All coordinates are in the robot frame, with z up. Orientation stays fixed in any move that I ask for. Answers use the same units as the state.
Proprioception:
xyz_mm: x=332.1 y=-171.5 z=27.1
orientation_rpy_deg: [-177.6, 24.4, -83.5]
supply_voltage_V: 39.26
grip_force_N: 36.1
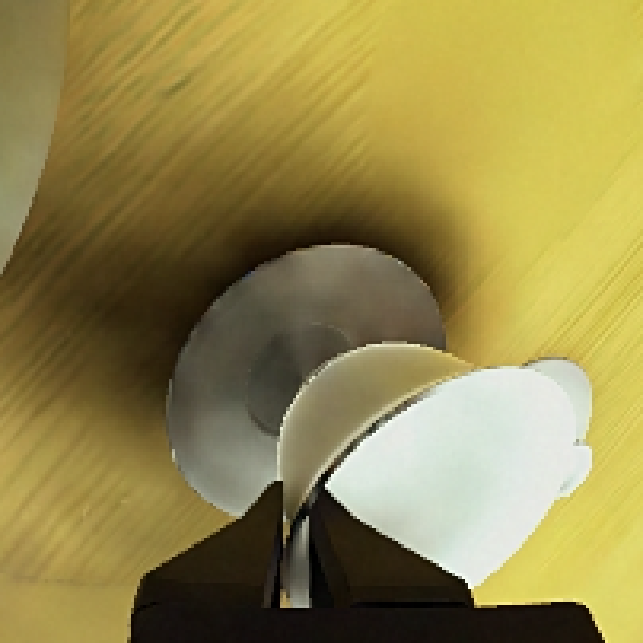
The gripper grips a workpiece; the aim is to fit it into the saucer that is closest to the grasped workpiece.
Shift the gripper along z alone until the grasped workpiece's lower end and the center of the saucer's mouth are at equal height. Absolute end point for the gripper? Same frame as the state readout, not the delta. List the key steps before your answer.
Now at x=332.1 y=-171.5 z=27.1
Move by x=0.0 y=0.0 z=-2.8
x: 332.1 + 0.0 = 332.1
y: -171.5 + 0.0 = -171.5
z: 27.1 - 2.8 = 24.3
Answer: x=332.1 y=-171.5 z=24.3
